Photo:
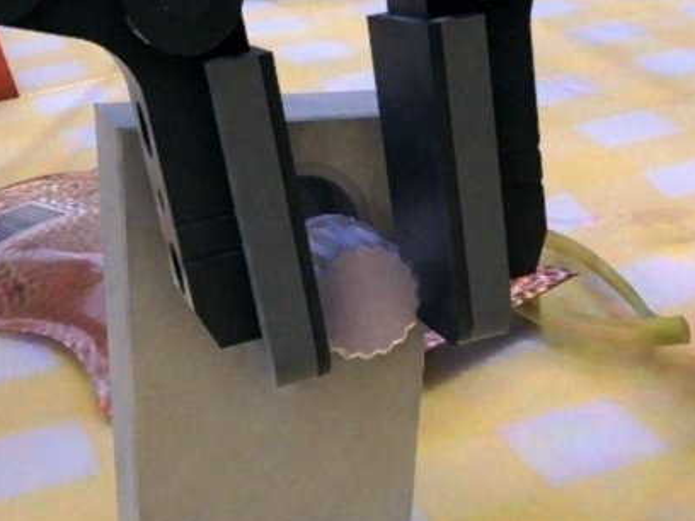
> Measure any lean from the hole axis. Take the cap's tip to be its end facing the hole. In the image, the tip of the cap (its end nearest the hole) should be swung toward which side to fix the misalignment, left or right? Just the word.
left

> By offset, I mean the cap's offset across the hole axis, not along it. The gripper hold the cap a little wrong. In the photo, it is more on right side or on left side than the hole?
Right side

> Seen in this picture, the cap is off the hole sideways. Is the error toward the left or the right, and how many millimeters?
Toward the right, 0.9 mm

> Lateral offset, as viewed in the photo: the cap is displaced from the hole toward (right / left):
Right

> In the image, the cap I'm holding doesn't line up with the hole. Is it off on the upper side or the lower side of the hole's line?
lower

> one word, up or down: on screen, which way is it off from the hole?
down

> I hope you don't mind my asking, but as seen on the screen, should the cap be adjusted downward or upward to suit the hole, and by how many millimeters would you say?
Upward, 2.6 mm

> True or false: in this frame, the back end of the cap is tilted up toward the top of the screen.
True

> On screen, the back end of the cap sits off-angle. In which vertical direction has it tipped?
Up

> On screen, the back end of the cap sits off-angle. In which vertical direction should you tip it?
Down
